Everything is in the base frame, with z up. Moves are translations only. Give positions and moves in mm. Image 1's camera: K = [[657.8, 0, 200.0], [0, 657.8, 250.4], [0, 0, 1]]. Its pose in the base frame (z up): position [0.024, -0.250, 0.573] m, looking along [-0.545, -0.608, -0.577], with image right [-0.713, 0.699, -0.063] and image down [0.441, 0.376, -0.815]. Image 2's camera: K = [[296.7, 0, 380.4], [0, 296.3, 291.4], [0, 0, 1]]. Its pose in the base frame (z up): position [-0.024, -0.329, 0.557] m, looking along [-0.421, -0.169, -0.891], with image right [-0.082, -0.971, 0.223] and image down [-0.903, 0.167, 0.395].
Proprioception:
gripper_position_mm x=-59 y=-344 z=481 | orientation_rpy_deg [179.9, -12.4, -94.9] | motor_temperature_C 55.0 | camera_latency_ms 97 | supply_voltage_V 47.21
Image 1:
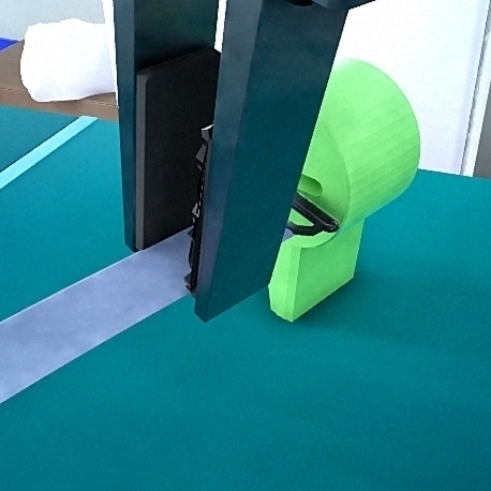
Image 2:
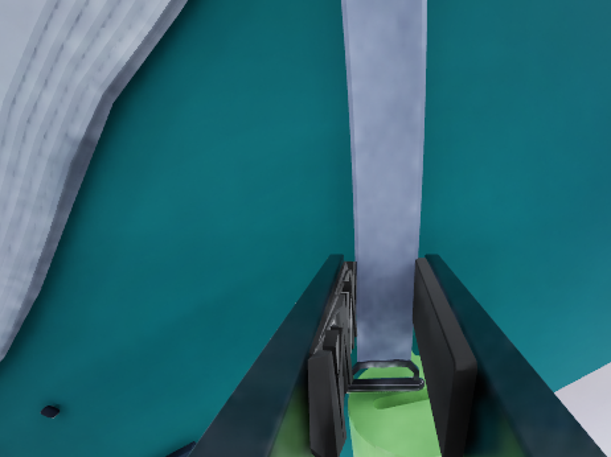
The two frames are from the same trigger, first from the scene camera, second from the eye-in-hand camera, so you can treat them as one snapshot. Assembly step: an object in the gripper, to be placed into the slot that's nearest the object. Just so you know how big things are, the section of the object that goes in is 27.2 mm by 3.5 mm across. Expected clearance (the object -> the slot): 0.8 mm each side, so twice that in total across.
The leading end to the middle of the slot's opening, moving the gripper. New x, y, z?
x=-62 y=-354 z=483
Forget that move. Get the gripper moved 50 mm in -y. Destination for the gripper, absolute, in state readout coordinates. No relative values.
x=-59 y=-394 z=481
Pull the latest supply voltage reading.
47.21 V
